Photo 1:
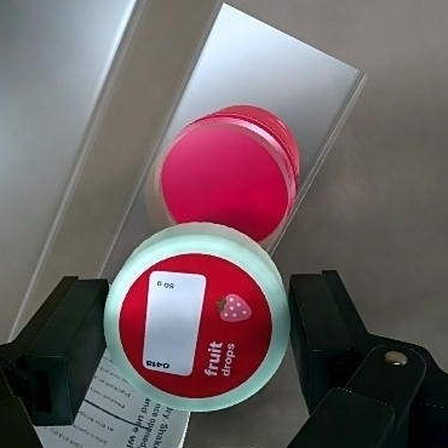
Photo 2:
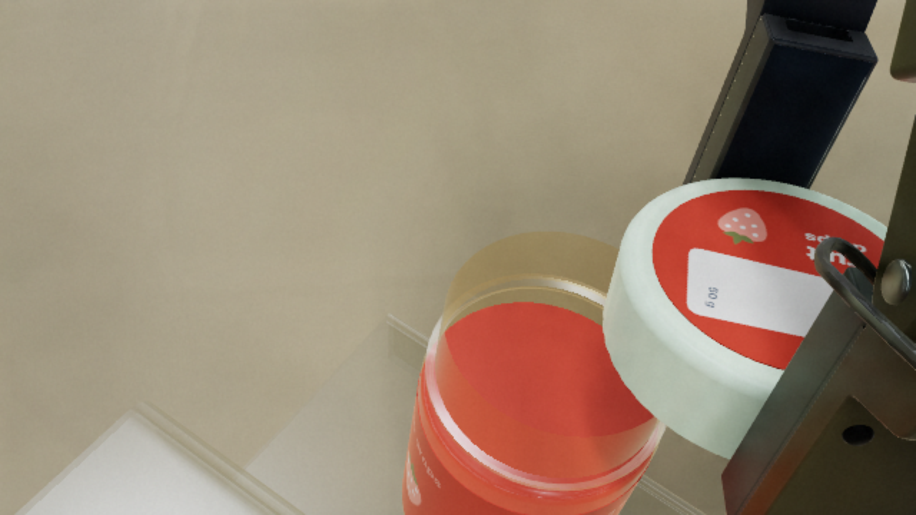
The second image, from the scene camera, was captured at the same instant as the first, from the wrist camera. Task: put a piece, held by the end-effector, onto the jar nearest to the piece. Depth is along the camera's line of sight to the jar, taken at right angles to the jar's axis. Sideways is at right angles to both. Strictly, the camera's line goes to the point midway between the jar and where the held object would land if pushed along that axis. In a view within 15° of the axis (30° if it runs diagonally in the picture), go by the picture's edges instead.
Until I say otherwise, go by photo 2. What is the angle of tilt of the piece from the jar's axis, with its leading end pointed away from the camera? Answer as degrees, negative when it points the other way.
-5
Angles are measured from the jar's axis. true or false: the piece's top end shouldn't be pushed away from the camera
true
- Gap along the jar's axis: 9.5 mm
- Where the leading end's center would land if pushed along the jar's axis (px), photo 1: (205, 292)
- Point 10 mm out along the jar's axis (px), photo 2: (578, 292)
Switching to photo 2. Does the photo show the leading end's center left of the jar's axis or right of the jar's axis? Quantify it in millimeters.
31.7 mm right
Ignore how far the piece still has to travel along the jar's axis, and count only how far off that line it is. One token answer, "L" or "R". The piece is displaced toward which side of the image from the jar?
R
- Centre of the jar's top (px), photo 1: (215, 200)
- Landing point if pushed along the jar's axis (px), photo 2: (736, 372)
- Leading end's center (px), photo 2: (755, 344)
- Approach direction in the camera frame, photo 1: [0.13, -0.23, 0.96]
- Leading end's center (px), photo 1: (200, 305)
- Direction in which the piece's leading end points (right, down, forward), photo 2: [-0.07, 0.74, 0.67]
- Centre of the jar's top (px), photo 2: (566, 324)
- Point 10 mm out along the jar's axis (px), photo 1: (210, 208)
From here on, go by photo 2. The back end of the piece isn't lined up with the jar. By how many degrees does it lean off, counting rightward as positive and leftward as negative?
-7°
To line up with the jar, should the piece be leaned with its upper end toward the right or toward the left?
Its upper end should be leaned toward the right.
